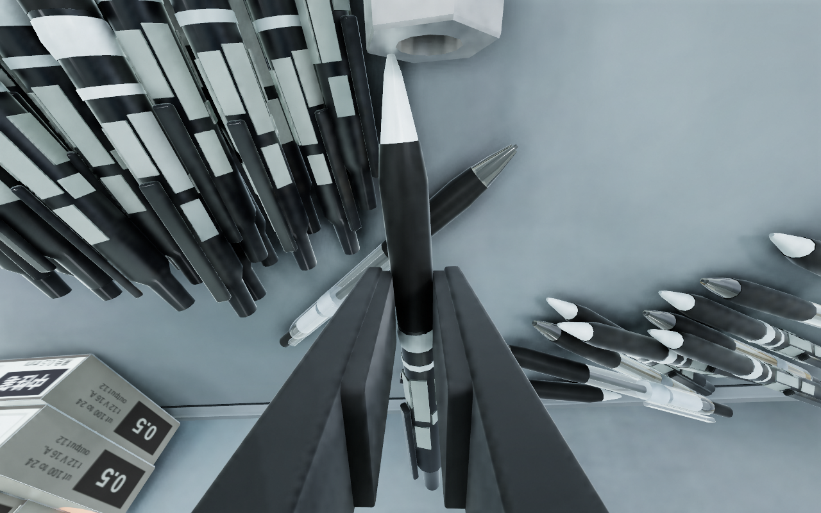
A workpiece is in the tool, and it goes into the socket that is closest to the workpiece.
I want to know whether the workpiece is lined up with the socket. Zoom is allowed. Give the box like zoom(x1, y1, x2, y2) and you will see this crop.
zoom(230, 30, 530, 330)
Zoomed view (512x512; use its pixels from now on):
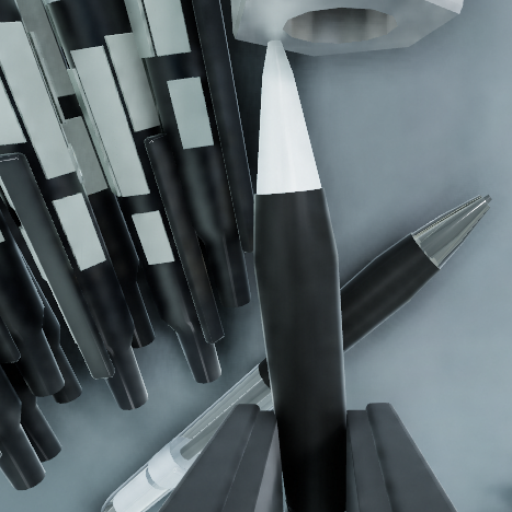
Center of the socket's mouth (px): (339, 27)
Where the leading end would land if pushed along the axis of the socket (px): (274, 34)
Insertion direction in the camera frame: [-0.02, -0.92, -0.40]
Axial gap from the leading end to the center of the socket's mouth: 0.6 mm

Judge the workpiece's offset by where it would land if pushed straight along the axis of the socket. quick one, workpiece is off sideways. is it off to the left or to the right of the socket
to the left
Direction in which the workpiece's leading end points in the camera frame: [-0.09, -0.90, -0.42]
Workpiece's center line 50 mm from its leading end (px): (312, 436)

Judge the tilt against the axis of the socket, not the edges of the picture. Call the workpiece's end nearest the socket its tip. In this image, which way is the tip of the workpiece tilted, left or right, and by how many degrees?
Left, 4 degrees

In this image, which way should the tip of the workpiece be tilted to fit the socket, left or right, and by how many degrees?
Right, 4 degrees

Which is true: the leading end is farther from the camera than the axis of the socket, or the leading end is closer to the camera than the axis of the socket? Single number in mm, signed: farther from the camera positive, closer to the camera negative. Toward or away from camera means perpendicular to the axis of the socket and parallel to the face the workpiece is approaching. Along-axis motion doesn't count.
2.2

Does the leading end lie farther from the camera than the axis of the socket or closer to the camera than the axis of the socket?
Farther
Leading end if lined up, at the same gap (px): (339, 34)
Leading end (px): (274, 41)

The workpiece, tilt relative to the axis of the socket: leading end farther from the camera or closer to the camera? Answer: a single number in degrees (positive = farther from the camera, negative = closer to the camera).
-2

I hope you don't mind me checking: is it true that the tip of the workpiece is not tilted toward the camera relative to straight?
No
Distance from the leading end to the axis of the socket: 7.3 mm
